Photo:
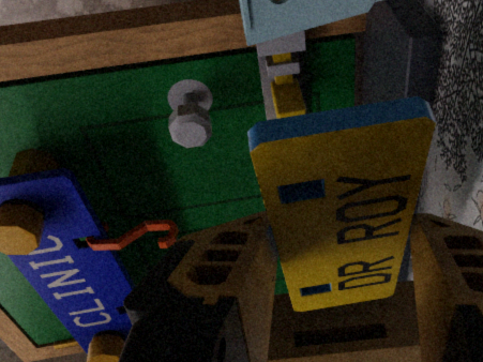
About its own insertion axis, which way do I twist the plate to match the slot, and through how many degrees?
Clockwise, through 3.0 degrees.
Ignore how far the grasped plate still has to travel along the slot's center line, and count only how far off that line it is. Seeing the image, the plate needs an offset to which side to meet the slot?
The left
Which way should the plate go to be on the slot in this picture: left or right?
left
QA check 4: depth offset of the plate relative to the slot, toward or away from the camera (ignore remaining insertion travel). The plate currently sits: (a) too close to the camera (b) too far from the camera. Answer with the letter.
b
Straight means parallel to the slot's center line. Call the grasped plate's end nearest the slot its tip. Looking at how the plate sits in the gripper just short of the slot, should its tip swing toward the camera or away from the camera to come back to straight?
Its tip should swing 11.7° toward the camera.
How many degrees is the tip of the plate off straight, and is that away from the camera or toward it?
11.7°, away from the camera
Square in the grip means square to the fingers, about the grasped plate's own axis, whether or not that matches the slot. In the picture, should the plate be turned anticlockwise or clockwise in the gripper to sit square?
clockwise
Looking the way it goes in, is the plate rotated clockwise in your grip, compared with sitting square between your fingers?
No
